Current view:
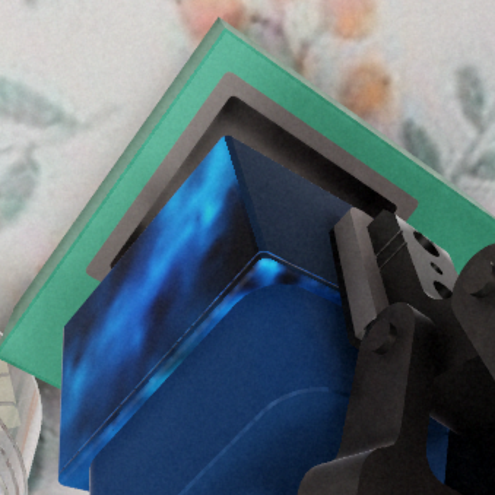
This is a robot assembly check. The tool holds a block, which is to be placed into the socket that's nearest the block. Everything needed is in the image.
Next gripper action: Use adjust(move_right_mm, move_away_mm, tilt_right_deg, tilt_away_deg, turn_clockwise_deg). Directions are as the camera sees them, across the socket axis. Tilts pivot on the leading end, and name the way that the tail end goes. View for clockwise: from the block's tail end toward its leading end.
adjust(5.4, 8.0, -1, -17, -1)
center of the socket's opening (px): [257, 236]
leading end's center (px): [249, 285]
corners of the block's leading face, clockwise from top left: [225, 132], [421, 245], [266, 401], [60, 330]
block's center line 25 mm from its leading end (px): [271, 367]
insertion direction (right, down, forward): [-0.18, -0.25, 0.95]
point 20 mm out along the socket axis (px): [265, 264]
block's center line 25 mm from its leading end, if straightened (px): [261, 341]
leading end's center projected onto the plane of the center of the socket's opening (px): [233, 217]
